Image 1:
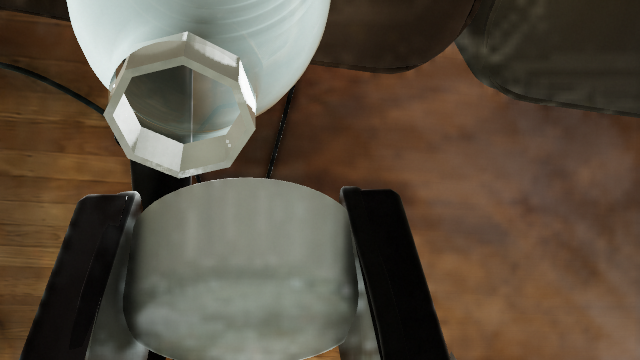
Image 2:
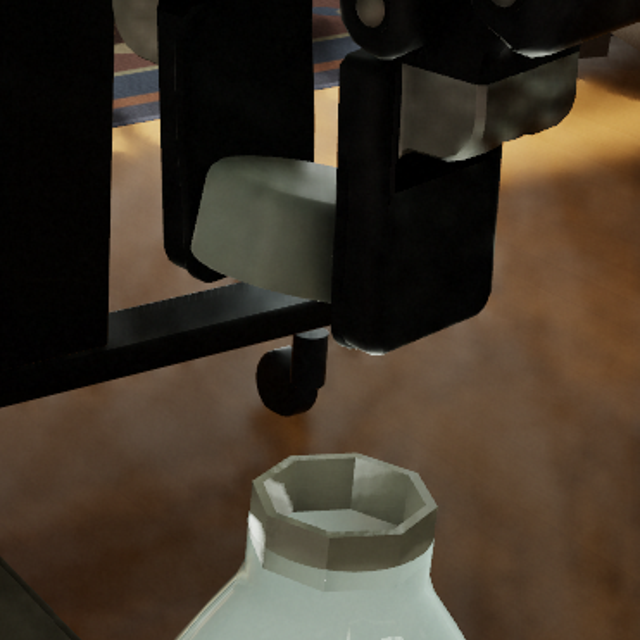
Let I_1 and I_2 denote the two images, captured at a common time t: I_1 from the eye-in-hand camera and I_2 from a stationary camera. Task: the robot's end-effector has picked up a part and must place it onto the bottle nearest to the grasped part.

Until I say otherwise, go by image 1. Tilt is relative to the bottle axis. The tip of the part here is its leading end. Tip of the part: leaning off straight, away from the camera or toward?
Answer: Toward
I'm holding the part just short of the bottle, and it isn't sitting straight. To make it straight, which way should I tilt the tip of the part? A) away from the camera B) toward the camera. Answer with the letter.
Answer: A
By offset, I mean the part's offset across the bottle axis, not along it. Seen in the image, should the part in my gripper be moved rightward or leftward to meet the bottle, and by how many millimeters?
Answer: Leftward, 10.9 mm
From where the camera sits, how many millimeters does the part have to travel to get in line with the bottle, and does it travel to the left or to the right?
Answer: 10.9 mm, to the left
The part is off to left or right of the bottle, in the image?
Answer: Right
